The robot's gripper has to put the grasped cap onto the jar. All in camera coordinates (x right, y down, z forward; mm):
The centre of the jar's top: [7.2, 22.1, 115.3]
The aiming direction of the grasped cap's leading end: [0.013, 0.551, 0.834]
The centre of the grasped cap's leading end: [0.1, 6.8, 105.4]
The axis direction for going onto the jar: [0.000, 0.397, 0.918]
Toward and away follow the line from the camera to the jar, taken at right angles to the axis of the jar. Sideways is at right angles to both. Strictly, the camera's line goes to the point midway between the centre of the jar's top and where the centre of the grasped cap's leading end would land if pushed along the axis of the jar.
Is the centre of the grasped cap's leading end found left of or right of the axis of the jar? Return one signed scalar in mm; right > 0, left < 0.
-8
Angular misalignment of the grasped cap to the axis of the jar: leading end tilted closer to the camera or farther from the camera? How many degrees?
9.9 degrees closer
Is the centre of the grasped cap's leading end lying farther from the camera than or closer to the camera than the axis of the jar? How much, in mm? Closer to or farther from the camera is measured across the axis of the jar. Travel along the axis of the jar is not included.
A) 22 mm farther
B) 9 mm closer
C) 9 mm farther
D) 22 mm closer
C
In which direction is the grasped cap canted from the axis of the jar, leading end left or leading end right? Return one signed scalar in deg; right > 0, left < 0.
1.9
